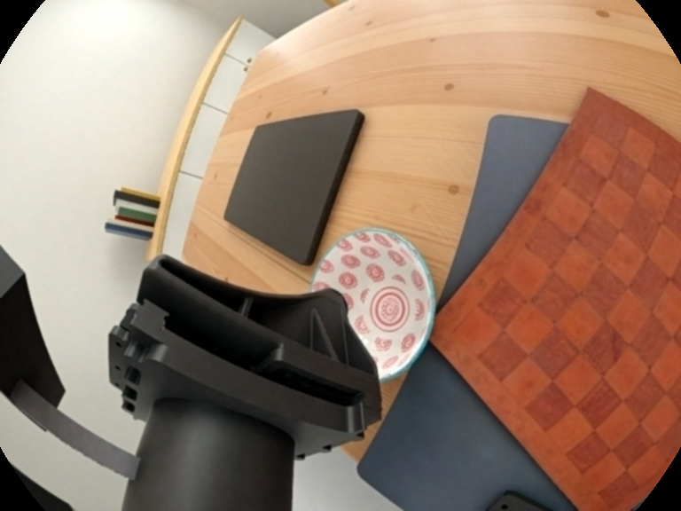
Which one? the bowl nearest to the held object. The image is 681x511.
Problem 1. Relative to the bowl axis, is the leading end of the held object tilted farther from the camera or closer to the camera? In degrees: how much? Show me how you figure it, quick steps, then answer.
Leading end at (331, 307)
10 mm back along its center line: (323, 310)
If it were straight, that would be at (320, 306)
The difference has a component of 2.1 px closer to the camera
At about 1.03 px/mm, that's 2.1 / 1.03 = 2.0 mm
Its tail end leans asin(2.0 / 10) = 12° that way, so its leading end points farther from the camera
Final answer: Farther, 12°
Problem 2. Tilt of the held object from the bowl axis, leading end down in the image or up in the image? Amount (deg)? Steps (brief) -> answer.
Leading end at (331, 307)
10 mm back along its center line: (323, 310)
If it were straight, that would be at (320, 306)
The difference has a component of 3.8 px down in the image
At about 1.45 px/mm, that's 3.8 / 1.45 = 2.6 mm
Its tail end leans asin(2.6 / 10) = 15° that way, so its leading end points up in the image
Final answer: Up, 15°
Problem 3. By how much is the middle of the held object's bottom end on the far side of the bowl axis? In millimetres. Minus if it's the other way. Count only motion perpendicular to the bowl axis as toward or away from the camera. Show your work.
Leading end at (331, 307), bowl at (360, 305)
Gap along the axis ≈ 23.9 mm
Pushed straight in, it lands at (352, 307)
Its miss has a component of 8.1 px farther from the camera
Scale that way ≈ 1.02 px/mm
Offset = 8.1 / 1.02 = 7.9 mm
Final answer: 7.9
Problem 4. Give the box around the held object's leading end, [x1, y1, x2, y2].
[314, 287, 349, 326]
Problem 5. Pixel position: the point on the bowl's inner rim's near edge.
(430, 306)
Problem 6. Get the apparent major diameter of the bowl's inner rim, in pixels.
148 px
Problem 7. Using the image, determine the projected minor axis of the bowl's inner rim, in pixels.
120 px
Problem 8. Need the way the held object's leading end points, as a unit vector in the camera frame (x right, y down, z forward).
[0.48, -0.09, 0.87]
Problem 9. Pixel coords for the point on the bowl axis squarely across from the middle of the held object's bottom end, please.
(339, 305)
